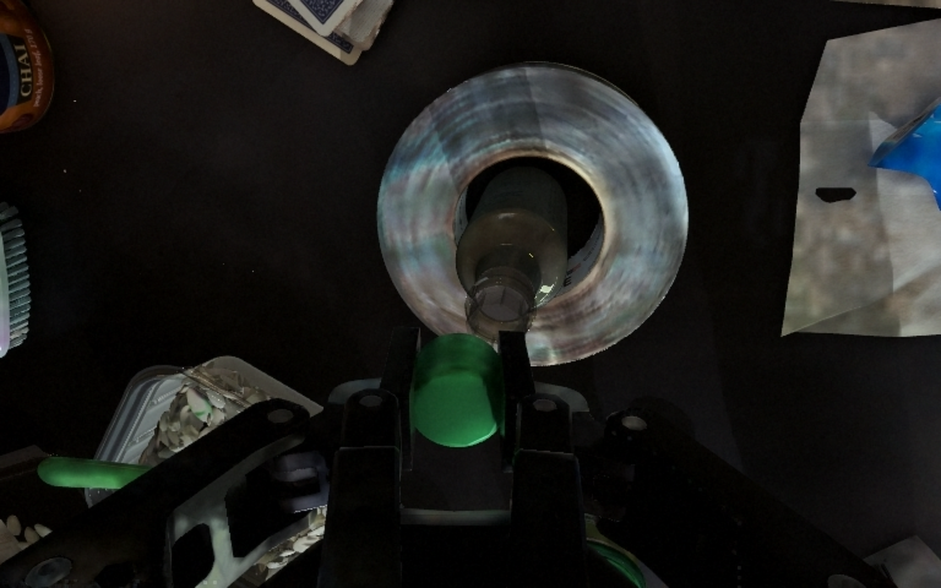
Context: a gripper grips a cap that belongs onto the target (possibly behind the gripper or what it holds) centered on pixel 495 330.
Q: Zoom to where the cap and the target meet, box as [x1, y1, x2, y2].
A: [380, 220, 580, 420]
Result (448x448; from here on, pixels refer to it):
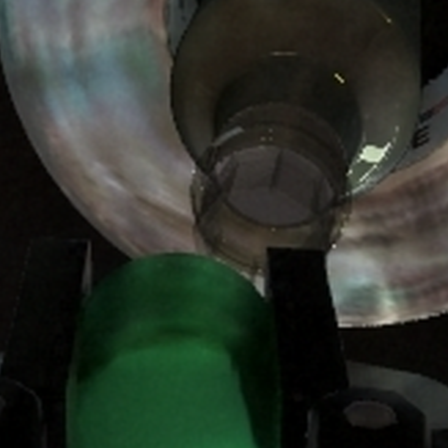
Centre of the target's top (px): (259, 247)
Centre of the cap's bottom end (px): (175, 339)
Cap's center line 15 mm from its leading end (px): (174, 407)
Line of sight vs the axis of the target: 27 degrees
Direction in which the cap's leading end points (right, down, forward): [-0.01, -0.42, 0.91]
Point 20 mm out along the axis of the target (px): (244, 312)
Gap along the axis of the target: 0.034 m
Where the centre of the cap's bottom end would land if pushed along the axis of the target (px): (211, 225)
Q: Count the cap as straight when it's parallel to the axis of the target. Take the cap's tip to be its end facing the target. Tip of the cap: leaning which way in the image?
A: Left
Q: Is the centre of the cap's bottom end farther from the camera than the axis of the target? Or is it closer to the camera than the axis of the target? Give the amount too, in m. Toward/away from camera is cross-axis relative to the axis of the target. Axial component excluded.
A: Closer, 0.001 m
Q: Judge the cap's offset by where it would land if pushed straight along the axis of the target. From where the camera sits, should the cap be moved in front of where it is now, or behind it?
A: behind
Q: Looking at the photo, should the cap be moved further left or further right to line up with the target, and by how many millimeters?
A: Further right, 8 mm
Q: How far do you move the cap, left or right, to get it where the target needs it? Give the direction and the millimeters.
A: 8 mm right
